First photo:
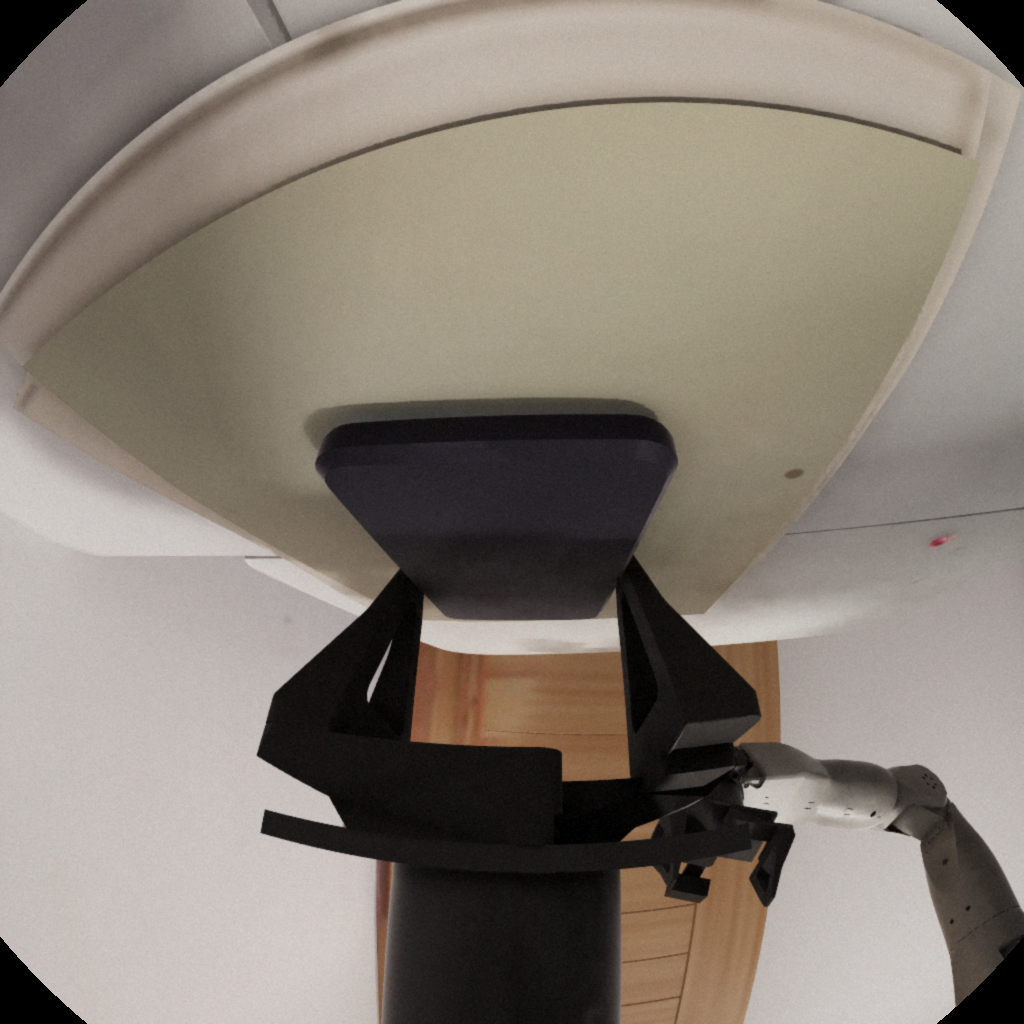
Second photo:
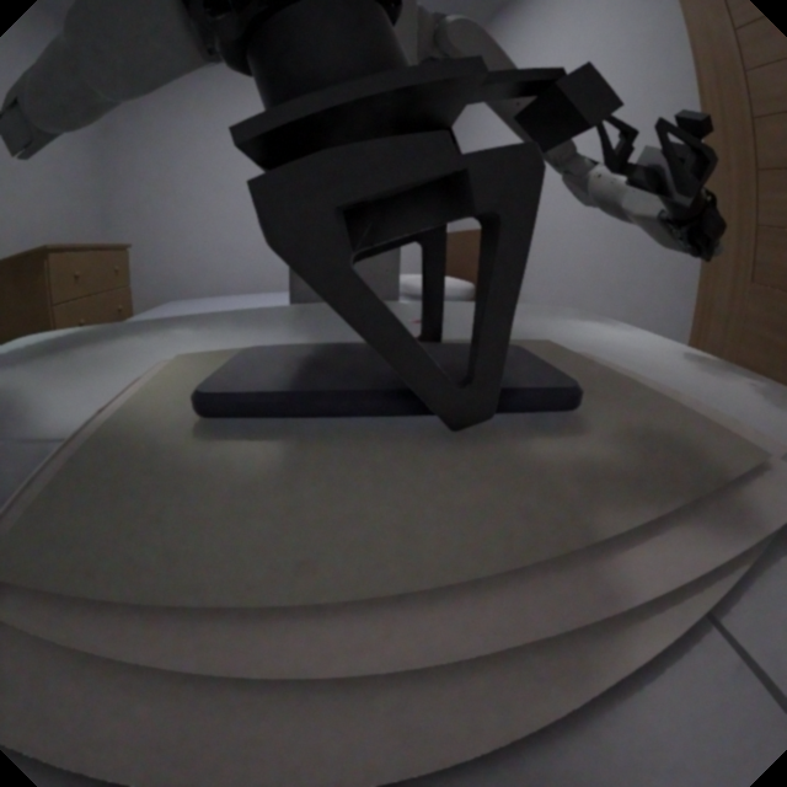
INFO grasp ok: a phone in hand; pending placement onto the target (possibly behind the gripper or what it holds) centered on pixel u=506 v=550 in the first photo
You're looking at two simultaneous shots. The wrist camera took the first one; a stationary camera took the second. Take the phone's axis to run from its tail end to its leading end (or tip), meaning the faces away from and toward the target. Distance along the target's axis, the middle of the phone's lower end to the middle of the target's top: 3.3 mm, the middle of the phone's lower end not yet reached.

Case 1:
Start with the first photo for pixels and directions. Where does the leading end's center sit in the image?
x=511, y=547
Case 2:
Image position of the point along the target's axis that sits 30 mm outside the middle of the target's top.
x=503, y=639
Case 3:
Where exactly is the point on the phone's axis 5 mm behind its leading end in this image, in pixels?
x=511, y=563
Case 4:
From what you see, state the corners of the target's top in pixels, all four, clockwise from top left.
x=18, y=371, x=985, y=165, x=704, y=613, x=413, y=620
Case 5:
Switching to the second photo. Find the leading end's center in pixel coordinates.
x=388, y=383
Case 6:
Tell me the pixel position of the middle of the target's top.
x=420, y=393
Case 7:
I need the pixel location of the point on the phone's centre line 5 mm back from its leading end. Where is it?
x=388, y=371
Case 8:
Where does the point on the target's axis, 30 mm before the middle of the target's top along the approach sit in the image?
x=424, y=317
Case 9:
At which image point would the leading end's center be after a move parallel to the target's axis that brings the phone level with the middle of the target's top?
x=388, y=391
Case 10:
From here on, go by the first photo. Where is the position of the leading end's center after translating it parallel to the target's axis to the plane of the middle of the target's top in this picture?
x=512, y=537
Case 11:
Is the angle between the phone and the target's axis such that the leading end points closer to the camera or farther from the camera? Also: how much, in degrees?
Farther, 1°
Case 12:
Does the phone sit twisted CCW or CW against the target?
It sits twisted 8° CW.
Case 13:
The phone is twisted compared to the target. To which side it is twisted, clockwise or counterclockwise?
Clockwise
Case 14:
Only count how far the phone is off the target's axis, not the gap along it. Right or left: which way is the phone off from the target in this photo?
It's off to the right.
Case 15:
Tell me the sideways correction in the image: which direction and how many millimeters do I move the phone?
Left, 1.7 mm
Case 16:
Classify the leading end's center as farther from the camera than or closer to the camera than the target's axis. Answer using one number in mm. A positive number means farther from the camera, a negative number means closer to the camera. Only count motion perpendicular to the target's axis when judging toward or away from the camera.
-12.7
